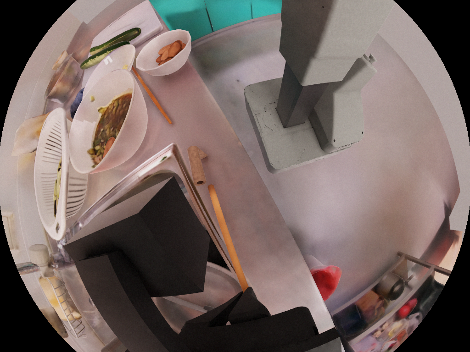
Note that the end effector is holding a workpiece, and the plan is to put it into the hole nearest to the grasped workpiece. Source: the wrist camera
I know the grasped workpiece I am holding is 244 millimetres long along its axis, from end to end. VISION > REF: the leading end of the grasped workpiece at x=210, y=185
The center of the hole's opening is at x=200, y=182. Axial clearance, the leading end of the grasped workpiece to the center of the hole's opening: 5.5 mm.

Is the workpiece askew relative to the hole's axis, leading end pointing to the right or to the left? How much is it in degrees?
left, 1°

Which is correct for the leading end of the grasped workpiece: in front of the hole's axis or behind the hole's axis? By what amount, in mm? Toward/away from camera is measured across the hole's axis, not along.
Hard to tell from this view: somewhere between 6.0 mm in front and 5.0 mm behind. A closer look or another angle would help.

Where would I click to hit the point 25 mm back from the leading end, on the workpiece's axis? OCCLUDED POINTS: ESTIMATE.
x=216, y=206

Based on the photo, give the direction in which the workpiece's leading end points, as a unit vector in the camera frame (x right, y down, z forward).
[-0.32, -0.85, 0.42]

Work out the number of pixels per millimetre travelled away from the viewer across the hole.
0.4

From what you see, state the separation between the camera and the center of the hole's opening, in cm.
17.8 cm

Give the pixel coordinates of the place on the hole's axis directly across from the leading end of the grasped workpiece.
x=201, y=187

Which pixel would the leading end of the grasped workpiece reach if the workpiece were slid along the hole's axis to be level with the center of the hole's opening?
x=209, y=181

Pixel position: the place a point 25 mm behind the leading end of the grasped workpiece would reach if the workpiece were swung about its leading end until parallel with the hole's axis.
x=216, y=206
